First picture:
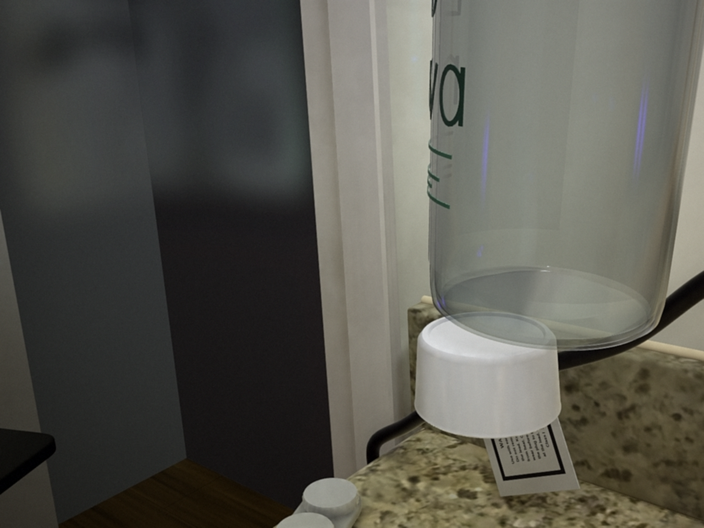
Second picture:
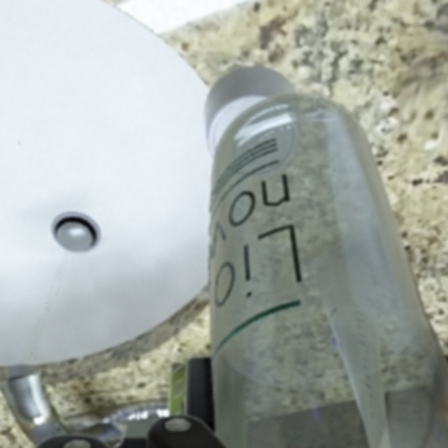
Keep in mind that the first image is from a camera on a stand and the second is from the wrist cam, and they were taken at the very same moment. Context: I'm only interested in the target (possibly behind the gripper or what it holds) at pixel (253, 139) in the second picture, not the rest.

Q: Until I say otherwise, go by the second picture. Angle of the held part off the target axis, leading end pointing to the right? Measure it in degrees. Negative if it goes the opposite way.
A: -1

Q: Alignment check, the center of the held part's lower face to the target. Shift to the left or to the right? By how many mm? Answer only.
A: 11.9 mm left

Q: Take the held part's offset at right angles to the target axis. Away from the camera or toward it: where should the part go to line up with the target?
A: Toward it

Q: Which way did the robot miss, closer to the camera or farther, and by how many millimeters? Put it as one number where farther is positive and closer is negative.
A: +7.7 mm

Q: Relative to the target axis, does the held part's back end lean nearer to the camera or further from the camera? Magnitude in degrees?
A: 4° further

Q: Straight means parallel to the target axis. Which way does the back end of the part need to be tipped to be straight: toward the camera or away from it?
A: The back end needs to be tipped toward the camera.

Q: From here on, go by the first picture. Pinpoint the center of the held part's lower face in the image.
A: (542, 306)

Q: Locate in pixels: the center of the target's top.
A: (486, 332)

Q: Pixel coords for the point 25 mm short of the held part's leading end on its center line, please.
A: (550, 209)

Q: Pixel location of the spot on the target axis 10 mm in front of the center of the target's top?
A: (485, 294)

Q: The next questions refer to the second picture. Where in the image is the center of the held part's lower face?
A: (289, 162)

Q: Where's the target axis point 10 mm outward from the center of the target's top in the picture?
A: (254, 153)

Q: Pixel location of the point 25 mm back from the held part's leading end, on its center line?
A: (296, 205)

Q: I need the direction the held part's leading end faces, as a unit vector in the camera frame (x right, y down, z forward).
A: [0.00, -0.76, 0.65]

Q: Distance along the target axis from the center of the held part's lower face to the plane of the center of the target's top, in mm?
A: 5.5 mm

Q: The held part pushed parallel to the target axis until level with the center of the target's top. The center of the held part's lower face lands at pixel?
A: (288, 154)

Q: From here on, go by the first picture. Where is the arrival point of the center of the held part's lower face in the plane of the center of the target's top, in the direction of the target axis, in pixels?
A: (541, 327)
